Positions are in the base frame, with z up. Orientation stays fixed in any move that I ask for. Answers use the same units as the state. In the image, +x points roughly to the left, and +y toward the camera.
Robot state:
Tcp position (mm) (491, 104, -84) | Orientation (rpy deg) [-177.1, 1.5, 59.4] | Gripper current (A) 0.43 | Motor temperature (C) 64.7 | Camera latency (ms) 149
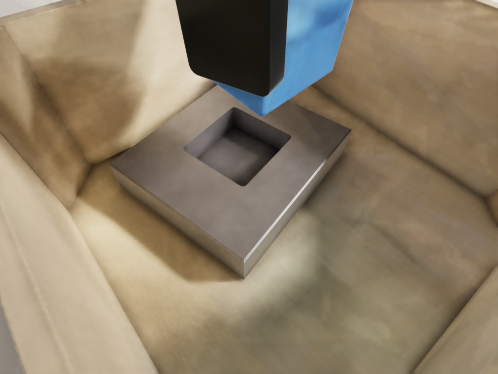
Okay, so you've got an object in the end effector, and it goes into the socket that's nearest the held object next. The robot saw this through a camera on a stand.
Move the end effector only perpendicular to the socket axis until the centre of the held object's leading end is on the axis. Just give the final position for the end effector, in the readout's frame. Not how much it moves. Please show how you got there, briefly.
Now at (491, 104, -84)
Move by (8, -1, 0)
x: 491 + 8 = 499
y: 104 - 1 = 103
z: -84 + 0 = -84
So: (499, 103, -84)
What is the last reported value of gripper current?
0.43 A
